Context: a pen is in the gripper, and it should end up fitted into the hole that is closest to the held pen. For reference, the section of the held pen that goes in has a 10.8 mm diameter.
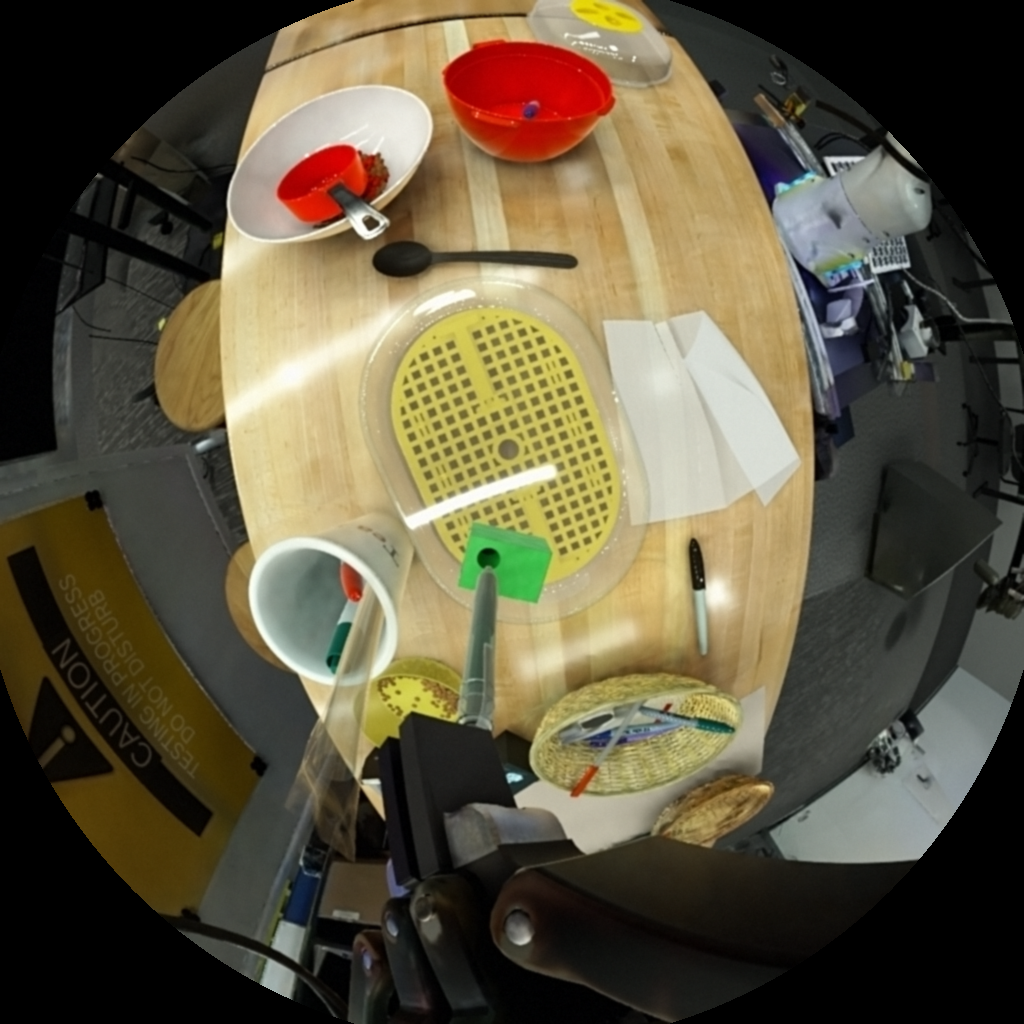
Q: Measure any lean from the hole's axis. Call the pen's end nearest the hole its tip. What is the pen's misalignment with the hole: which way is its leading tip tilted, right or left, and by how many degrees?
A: Right, 2 degrees
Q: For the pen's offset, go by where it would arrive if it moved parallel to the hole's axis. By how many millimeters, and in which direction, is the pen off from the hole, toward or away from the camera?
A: 5 mm away from the camera
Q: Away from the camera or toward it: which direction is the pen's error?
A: Away from the camera.
